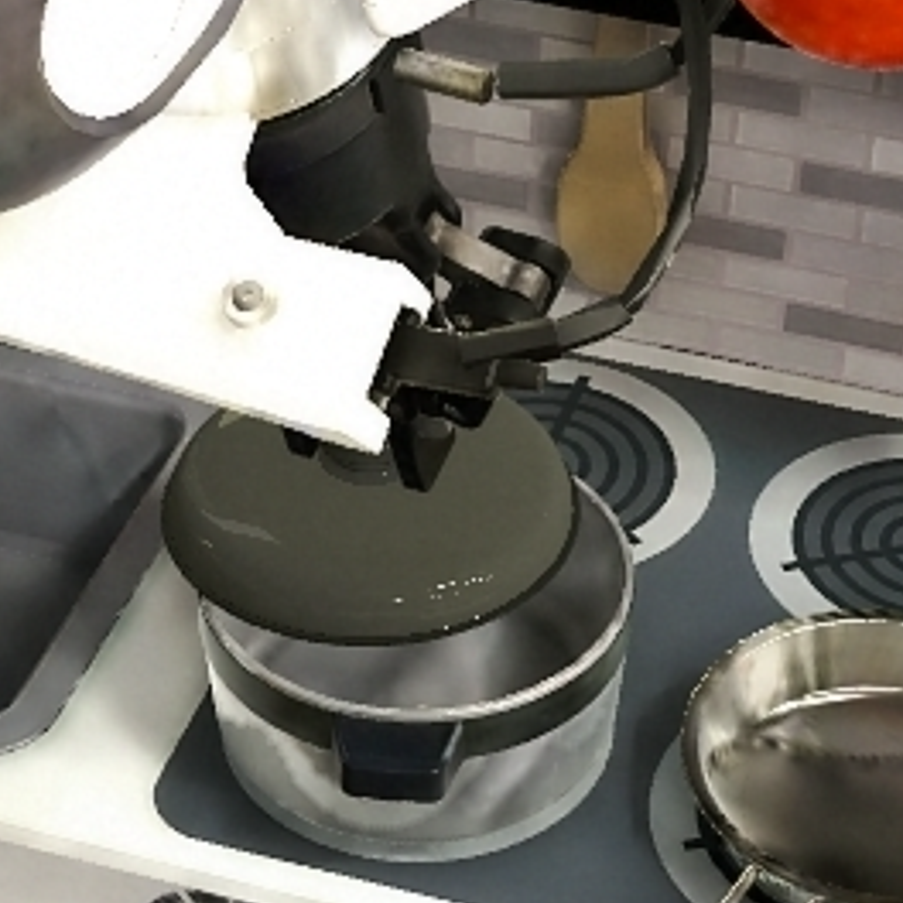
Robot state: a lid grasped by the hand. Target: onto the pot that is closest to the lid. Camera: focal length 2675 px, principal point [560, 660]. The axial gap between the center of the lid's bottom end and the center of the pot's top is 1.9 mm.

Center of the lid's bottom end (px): [371, 511]
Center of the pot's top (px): [416, 563]
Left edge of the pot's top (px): [196, 564]
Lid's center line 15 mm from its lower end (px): [370, 470]
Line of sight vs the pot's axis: 49°
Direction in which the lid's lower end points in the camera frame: [-0.03, 0.74, 0.67]
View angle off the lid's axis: 51°
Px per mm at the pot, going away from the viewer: 2.3
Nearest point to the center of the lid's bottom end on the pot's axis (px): [416, 558]
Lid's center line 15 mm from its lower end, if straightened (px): [371, 471]
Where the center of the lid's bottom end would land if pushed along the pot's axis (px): [371, 516]
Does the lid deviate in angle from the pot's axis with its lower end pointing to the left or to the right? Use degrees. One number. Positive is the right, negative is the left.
0
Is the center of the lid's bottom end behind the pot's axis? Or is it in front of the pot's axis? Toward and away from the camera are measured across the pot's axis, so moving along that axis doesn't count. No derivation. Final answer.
Behind
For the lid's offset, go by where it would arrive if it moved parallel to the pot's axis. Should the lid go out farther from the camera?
No
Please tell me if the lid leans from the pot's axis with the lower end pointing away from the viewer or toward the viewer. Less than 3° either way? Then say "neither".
neither
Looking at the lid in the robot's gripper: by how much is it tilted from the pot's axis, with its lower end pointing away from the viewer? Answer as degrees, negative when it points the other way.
-1
